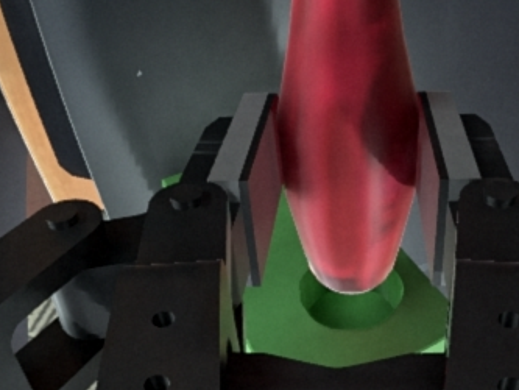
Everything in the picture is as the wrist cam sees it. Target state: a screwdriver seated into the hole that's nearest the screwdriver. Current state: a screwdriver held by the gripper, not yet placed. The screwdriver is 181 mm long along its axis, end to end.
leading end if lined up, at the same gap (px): (349, 261)
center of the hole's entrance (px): (350, 288)
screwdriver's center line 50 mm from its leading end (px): (348, 110)
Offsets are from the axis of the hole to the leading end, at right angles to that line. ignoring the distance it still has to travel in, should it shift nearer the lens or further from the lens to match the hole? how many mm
further from the lens, 3 mm
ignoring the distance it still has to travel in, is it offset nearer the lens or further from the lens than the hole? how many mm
nearer the lens, 3 mm
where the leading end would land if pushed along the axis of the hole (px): (352, 298)
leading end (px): (351, 271)
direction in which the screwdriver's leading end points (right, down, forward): [0.03, 0.82, 0.57]
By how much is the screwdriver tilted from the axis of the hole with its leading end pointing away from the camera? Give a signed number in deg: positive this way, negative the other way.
1
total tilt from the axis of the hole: 1°
